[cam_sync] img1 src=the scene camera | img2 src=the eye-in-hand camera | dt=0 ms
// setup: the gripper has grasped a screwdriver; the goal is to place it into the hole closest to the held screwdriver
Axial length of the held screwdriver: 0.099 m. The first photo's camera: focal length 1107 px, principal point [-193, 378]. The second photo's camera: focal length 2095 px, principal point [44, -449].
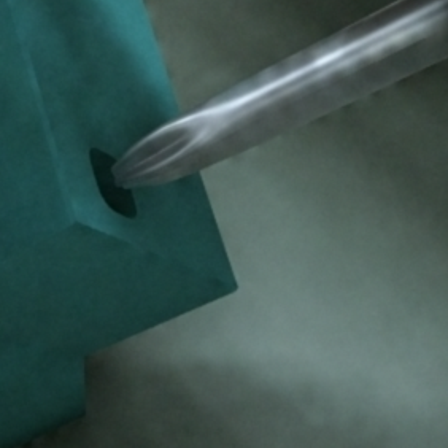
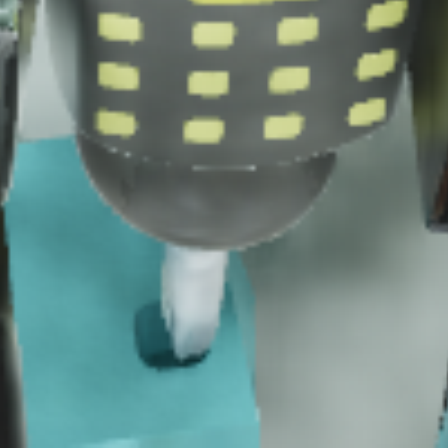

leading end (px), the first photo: [118, 178]
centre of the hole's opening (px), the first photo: [113, 183]
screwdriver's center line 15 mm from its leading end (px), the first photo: [258, 108]
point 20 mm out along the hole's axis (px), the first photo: [297, 83]
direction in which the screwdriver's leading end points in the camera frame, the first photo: [-0.68, 0.31, 0.67]
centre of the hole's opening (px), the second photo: [171, 333]
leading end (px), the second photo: [187, 347]
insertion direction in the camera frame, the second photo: [0.06, 0.75, 0.66]
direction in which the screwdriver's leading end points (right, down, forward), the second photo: [0.00, 0.73, 0.68]
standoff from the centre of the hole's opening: 1.9 mm
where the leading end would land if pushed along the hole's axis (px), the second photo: [187, 356]
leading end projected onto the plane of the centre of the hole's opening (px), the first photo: [102, 187]
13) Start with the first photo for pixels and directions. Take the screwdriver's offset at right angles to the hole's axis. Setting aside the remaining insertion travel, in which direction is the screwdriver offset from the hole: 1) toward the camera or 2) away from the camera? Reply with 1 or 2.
1
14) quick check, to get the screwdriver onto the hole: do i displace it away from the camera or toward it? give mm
away from the camera, 3.0 mm
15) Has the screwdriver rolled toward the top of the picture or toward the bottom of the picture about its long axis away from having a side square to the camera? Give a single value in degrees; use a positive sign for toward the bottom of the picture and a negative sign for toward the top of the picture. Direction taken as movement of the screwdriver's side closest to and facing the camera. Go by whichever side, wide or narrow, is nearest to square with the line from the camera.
-21
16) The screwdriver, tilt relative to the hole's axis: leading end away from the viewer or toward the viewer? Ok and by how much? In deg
3 deg away
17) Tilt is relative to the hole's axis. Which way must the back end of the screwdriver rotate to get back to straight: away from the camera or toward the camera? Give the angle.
Away from the camera, 3°
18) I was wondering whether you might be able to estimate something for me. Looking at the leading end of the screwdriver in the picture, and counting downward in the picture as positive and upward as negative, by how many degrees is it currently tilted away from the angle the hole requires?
-2°
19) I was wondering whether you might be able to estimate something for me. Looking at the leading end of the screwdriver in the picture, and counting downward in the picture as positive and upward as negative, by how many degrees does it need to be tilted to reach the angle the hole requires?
+2°
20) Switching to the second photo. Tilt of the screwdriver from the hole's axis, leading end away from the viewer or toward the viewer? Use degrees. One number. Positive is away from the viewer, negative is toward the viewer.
1
